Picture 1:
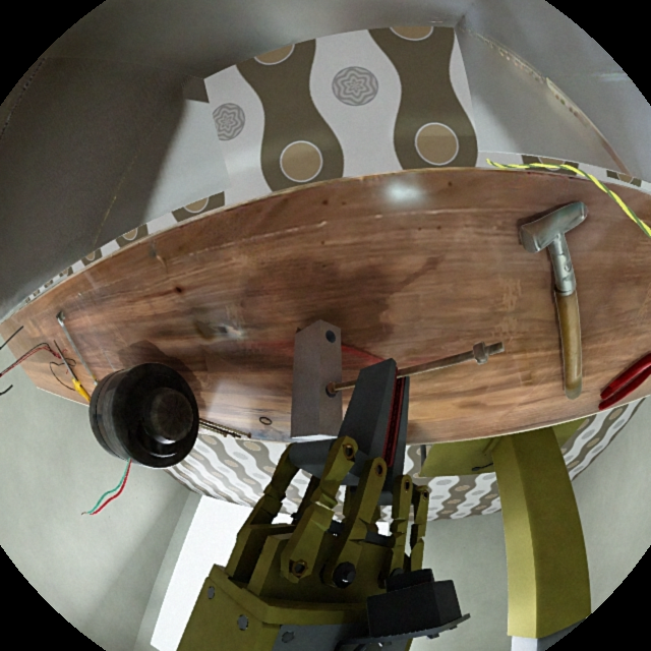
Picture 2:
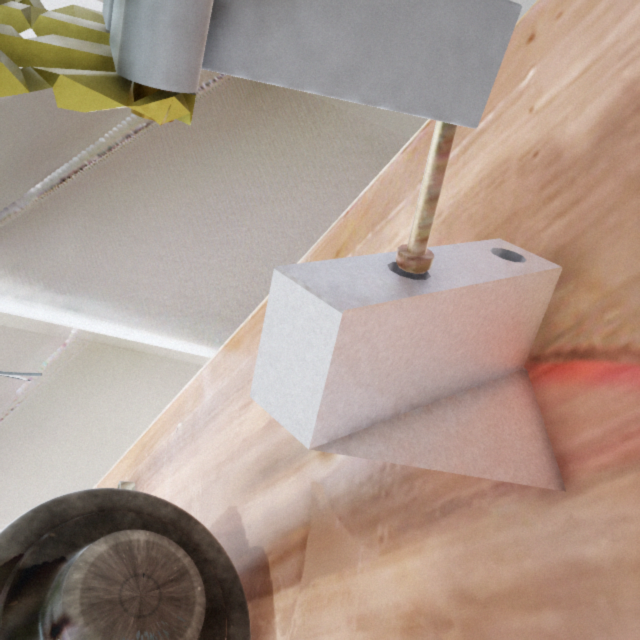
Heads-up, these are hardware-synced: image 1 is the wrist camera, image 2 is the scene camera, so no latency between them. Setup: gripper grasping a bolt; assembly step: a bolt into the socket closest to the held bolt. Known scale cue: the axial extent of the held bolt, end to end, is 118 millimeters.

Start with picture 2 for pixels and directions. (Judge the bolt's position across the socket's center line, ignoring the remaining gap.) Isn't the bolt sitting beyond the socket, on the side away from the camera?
Yes
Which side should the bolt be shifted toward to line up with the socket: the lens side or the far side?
the lens side
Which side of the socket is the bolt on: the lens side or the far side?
the far side
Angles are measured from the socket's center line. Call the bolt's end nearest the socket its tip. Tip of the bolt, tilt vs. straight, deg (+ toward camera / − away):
-4°
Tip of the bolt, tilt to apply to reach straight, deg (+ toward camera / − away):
4°
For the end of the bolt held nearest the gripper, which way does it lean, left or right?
left
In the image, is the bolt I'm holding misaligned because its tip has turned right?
Yes
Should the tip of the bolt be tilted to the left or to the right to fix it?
The tip should be tilted to the left.
